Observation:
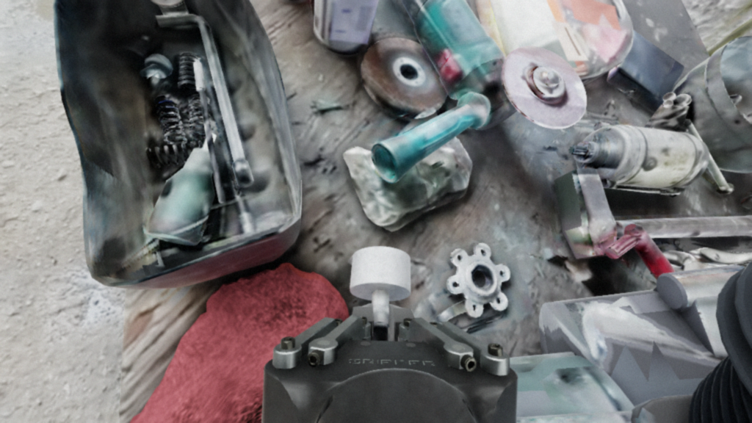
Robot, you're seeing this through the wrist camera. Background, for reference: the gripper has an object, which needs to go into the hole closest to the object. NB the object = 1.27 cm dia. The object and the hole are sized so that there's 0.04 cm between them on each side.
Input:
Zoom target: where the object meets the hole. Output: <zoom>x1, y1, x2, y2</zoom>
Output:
<zoom>330, 270, 430, 370</zoom>
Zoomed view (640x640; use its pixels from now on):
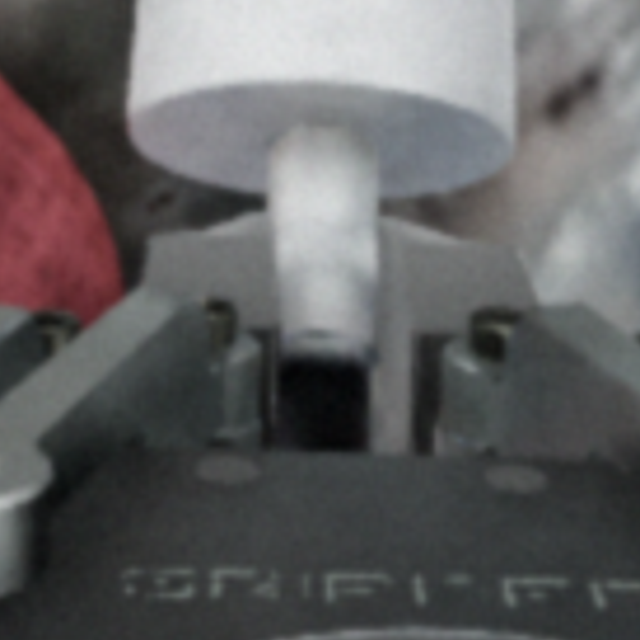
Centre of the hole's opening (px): [320, 145]
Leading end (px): [323, 145]
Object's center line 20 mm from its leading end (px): [322, 300]
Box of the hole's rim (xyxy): [265, 128, 374, 162]
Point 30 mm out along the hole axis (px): [309, 406]
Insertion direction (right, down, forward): [0.05, -0.85, 0.53]
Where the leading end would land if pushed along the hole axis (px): [323, 133]
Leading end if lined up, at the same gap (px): [319, 157]

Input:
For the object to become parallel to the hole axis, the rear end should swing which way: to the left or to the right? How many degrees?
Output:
2° left

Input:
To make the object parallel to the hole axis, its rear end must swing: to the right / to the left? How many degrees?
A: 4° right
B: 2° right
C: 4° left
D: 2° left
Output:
D

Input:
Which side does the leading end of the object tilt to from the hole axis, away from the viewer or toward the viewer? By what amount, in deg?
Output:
16° away

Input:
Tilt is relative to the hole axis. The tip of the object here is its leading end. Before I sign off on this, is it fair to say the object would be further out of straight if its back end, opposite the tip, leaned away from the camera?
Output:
No
